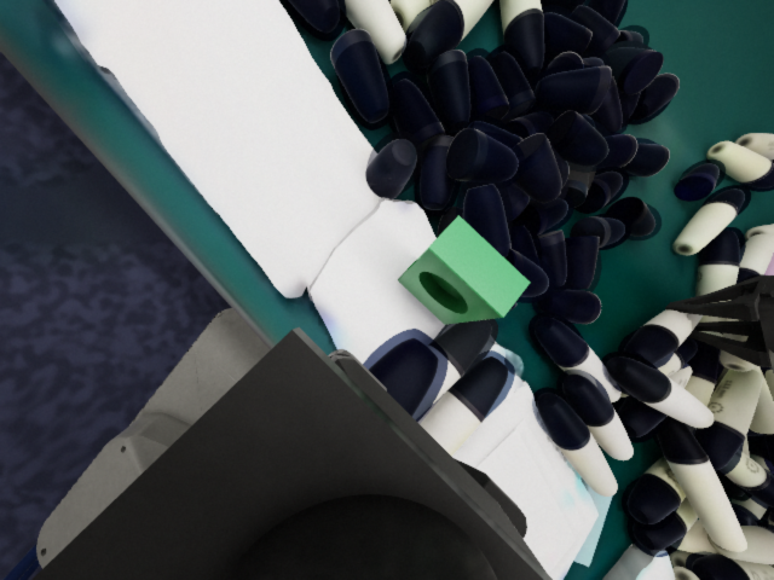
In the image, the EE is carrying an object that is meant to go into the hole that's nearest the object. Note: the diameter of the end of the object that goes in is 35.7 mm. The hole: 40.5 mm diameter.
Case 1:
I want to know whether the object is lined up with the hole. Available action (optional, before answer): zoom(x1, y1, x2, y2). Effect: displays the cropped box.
zoom(380, 230, 610, 460)
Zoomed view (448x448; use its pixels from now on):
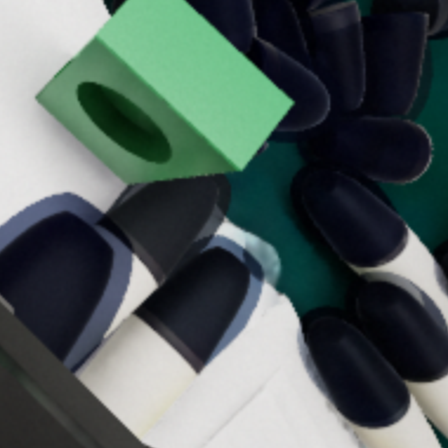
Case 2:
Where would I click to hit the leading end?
[100, 218]
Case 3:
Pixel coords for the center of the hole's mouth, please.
[121, 123]
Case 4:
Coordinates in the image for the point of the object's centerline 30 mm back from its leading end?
[32, 299]
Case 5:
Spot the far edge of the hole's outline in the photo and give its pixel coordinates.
[110, 139]
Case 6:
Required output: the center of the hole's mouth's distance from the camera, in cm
18.5 cm
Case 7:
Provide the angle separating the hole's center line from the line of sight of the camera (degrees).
69°
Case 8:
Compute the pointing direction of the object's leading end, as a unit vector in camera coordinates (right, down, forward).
[0.67, -0.70, 0.26]
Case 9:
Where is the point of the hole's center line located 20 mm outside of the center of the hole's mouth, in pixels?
[85, 165]
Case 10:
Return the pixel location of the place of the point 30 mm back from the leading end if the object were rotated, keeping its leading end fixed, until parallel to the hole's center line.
[32, 299]
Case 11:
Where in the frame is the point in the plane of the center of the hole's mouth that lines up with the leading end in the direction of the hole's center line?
[171, 133]
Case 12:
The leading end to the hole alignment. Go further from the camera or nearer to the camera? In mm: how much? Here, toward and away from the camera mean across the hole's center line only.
Hard to tell from this view: somewhere between 11.0 mm further and 21.0 mm further. A closer look or another angle would help.
